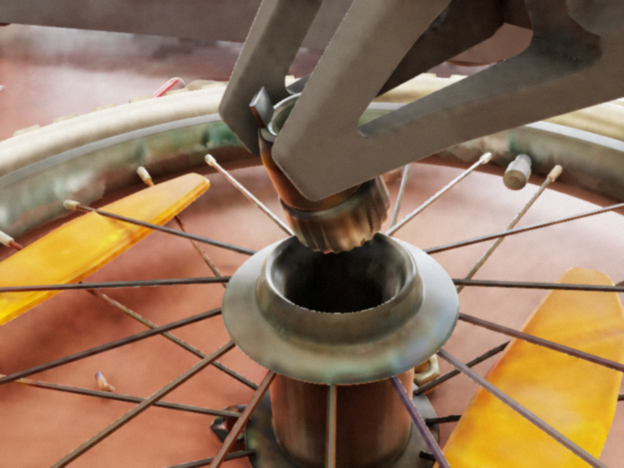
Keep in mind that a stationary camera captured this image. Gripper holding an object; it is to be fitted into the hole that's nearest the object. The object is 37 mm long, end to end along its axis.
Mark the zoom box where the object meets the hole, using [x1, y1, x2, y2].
[140, 0, 510, 370]
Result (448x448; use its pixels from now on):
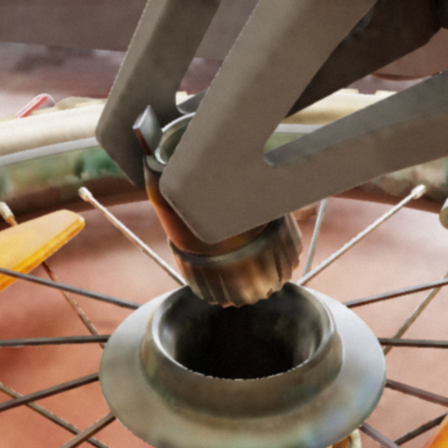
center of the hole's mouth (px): x=240, y=321
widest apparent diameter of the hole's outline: 169 px
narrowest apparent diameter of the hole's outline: 102 px
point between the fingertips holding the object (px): x=146, y=188
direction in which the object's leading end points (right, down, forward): [0.34, 0.65, 0.68]
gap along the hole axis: 13 mm
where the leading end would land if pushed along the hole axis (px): x=247, y=318
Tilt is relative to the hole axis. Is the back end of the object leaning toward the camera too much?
Yes
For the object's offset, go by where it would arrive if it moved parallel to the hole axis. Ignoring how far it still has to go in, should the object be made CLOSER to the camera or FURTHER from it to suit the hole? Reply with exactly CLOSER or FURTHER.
CLOSER
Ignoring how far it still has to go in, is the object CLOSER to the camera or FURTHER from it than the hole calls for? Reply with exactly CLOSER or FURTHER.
FURTHER
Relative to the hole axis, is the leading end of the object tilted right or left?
right
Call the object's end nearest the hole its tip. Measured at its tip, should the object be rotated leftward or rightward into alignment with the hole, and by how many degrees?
Leftward, 17°
